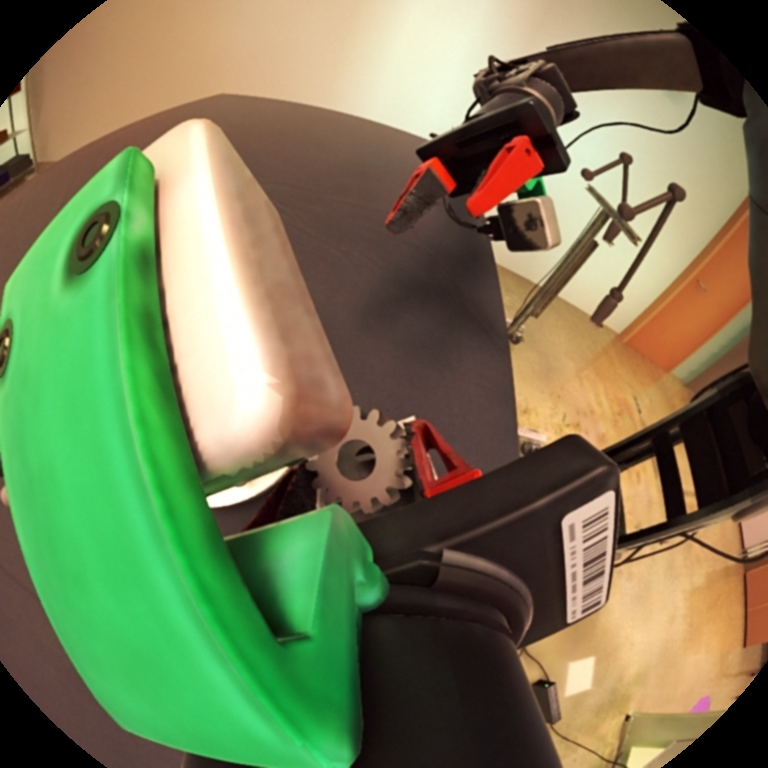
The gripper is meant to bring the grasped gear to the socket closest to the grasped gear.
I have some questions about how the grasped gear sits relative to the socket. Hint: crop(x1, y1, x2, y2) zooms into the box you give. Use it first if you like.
crop(240, 330, 500, 590)
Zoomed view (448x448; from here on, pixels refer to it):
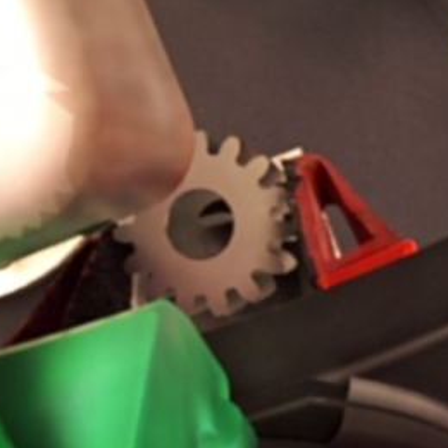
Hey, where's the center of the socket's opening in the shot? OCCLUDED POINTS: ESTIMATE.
(221, 291)
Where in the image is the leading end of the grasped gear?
(224, 227)
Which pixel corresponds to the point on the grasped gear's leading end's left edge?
(148, 228)
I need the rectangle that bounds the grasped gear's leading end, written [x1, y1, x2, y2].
[149, 148, 304, 306]
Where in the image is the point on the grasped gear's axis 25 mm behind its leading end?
(199, 224)
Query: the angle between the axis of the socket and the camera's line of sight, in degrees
15°
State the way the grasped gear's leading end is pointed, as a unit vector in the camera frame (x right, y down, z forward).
[0.18, 0.26, 0.95]
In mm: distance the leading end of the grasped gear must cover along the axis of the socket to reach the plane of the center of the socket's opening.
Hard to tell from nearly end-on: roughly 0 to 13 mm. A side view would help.
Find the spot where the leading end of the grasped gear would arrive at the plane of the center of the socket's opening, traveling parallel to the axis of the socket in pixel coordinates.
(231, 230)
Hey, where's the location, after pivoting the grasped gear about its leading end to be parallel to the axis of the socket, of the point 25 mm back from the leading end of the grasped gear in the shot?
(197, 211)
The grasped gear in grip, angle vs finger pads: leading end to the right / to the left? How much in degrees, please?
0°
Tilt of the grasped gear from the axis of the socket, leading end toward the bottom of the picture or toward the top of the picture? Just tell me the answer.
up
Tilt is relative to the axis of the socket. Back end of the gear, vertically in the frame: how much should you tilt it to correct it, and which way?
6°, up
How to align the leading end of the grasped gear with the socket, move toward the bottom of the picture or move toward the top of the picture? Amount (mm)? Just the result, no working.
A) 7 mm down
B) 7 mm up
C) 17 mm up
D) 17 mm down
D
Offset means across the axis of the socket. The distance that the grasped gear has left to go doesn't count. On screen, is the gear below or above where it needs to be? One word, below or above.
above
